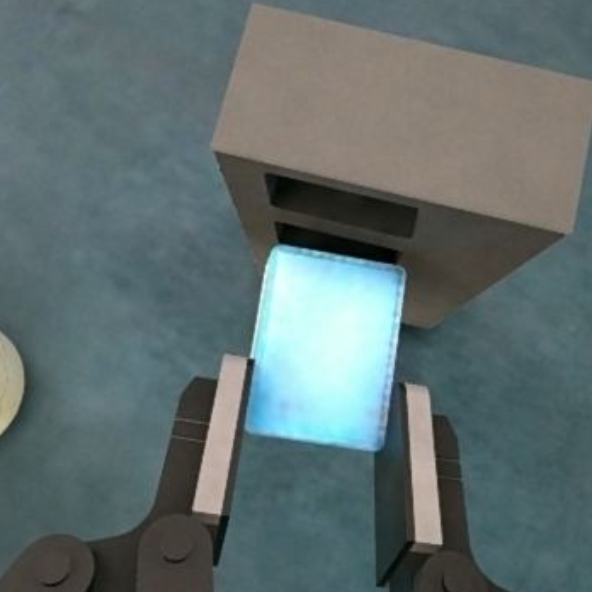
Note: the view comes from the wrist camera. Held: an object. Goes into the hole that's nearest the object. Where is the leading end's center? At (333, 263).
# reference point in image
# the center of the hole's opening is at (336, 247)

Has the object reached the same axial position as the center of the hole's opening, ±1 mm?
No
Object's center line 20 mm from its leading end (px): (321, 344)
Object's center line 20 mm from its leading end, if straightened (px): (314, 342)
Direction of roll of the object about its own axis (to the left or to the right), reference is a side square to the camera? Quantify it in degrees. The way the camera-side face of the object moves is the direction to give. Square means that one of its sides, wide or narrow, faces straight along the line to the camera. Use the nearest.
8° right
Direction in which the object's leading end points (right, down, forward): [0.15, -0.97, 0.19]
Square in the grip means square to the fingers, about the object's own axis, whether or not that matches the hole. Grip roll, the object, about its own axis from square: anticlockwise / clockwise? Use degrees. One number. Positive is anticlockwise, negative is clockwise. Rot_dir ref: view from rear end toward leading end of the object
-1
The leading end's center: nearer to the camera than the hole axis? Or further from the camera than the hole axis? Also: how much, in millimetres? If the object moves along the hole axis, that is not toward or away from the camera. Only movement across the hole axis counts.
8.4 mm nearer
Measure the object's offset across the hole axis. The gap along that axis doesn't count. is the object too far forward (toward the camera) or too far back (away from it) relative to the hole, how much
too far forward, 8.4 mm
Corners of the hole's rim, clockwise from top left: (273, 220), (403, 251), (392, 270), (278, 242)
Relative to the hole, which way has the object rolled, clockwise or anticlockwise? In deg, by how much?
8° clockwise
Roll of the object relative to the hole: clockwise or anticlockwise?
Clockwise
